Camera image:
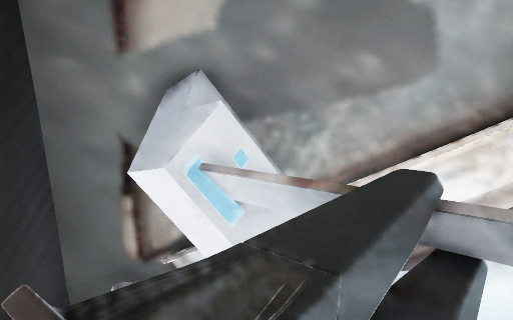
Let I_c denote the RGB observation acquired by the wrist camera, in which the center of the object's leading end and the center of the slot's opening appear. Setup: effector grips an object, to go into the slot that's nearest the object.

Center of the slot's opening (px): [214, 192]
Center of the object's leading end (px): [216, 181]
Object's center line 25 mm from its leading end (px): [263, 191]
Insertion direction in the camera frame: [-0.63, 0.08, 0.77]
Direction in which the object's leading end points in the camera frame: [-0.59, -0.08, 0.80]
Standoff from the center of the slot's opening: 1.1 mm
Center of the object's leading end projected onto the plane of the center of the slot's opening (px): [214, 182]
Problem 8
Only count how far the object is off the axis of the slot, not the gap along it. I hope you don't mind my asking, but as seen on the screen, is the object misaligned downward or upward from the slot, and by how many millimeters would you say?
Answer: Upward, 3.2 mm
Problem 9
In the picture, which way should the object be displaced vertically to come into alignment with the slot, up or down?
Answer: Down
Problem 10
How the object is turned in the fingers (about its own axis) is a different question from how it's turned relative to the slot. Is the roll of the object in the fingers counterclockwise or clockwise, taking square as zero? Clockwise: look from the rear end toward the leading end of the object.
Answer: Counterclockwise
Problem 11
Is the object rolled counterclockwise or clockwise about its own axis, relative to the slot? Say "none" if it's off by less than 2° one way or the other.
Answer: Counterclockwise
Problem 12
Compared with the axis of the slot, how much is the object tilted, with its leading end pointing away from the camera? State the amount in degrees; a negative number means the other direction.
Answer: 3
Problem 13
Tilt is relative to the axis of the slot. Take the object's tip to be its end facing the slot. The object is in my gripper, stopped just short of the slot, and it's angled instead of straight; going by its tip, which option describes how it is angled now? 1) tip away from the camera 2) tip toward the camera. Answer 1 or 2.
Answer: 1
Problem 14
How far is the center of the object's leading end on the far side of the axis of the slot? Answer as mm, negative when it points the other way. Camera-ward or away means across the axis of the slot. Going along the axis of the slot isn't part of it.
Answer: 0.4
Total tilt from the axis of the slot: 10°
